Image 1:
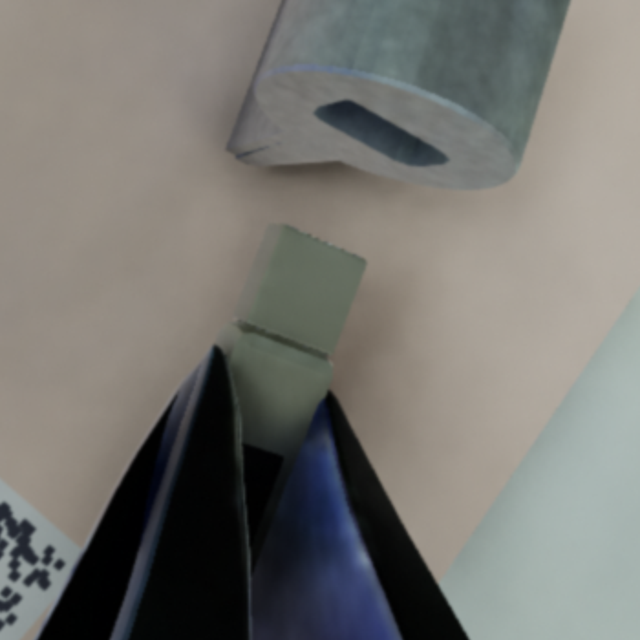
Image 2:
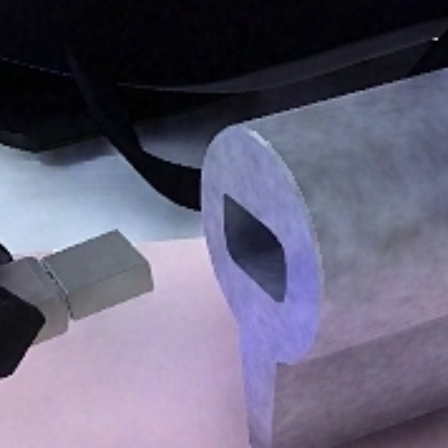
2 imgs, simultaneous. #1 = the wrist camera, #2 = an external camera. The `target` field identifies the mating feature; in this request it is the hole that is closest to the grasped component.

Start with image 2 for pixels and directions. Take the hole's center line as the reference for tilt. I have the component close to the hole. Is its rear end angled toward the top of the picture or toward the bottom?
Bottom
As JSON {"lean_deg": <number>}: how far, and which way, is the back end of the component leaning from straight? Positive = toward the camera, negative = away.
{"lean_deg": -2}
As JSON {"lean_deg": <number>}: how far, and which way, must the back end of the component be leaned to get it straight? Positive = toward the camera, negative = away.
{"lean_deg": 2}
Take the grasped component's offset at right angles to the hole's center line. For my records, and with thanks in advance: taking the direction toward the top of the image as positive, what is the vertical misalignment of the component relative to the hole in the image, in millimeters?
+3.4 mm
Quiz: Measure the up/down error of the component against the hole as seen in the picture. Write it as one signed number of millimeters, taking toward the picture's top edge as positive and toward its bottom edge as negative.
+3.4 mm
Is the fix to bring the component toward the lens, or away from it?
Toward the lens, 2.8 mm.
